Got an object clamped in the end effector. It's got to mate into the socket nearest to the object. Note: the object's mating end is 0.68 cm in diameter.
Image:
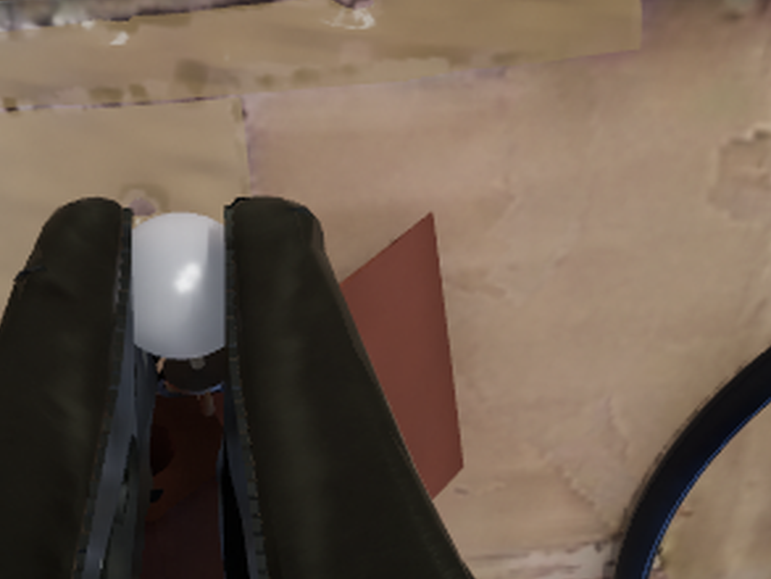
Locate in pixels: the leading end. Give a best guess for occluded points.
(208, 413)
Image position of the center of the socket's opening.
(118, 453)
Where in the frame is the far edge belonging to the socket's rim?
(113, 421)
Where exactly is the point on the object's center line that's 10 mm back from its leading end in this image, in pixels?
(188, 321)
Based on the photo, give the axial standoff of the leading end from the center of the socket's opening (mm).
4
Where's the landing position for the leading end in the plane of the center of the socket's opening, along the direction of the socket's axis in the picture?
(216, 452)
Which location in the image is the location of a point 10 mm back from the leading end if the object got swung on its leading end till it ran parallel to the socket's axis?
(184, 294)
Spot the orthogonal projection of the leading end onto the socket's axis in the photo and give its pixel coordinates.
(109, 414)
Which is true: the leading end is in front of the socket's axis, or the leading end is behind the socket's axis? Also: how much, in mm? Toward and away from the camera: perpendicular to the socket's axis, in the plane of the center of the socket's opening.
2 mm in front
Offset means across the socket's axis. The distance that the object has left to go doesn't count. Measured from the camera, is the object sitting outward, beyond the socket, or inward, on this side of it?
Inward
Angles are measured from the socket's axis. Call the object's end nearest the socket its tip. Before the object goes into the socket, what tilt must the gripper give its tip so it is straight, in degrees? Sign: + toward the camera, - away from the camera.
+16°
